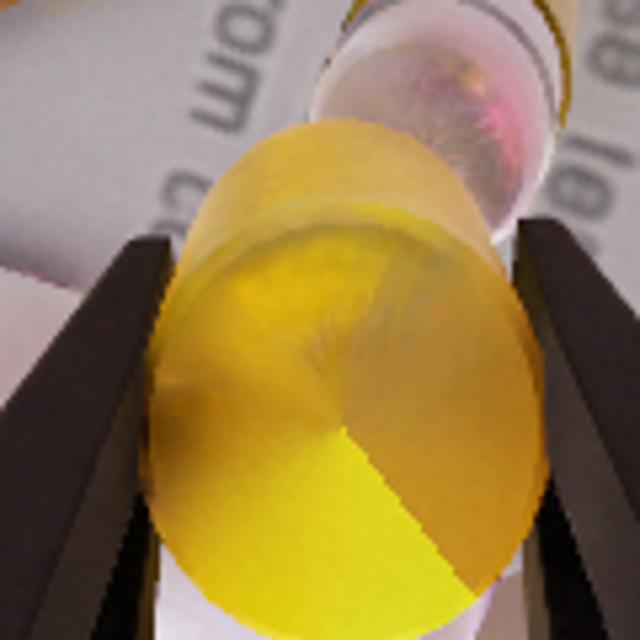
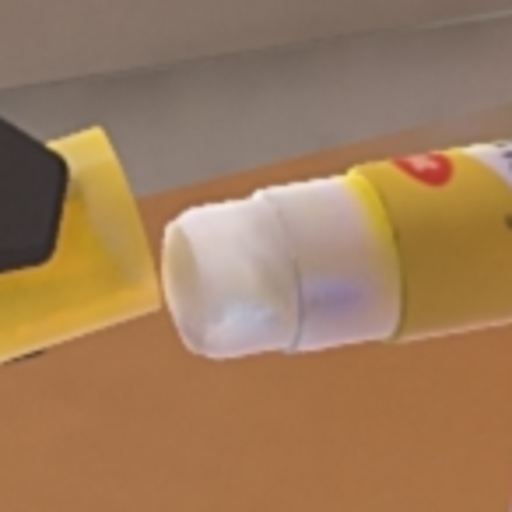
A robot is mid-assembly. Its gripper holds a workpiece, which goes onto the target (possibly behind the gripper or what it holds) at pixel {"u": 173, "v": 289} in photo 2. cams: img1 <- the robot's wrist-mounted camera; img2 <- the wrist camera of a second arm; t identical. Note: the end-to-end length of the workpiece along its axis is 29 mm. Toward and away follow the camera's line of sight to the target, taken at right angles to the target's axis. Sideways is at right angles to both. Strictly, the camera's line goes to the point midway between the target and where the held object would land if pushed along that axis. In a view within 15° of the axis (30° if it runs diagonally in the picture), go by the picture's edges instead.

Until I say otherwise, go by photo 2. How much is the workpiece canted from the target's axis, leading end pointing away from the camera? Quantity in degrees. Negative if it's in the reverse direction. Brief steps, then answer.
If it were straight, the workpiece would be seen about 75° from end-on
It's seen about 83° from end-on
Its tail end leans 83 - 75 = 8° away from the camera, so its leading end points towards the camera
Answer: -8
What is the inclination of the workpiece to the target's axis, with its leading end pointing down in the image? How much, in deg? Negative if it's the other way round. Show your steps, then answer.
Leading end at [127, 217]
10 mm back along its center line: [58, 240]
If it were straight, that would be at [57, 229]
The difference has a component of 11.2 px down in the image
At about 7.46 px/mm, that's 11.2 / 7.46 = 1.5 mm
Its tail end leans asin(1.5 / 10) = 9° that way, so its leading end points up in the image
Answer: -9
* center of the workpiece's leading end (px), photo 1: [338, 285]
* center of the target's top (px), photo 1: [416, 154]
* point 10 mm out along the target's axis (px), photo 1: [400, 192]
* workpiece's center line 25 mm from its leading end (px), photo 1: [343, 402]
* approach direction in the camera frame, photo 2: [0.97, -0.13, 0.22]
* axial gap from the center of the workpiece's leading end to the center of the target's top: 5.1 mm
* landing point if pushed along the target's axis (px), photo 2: [163, 211]
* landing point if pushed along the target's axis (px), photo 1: [349, 261]
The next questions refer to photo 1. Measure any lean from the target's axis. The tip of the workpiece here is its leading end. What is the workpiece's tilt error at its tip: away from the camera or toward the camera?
The tip is off by 9° away from the camera.
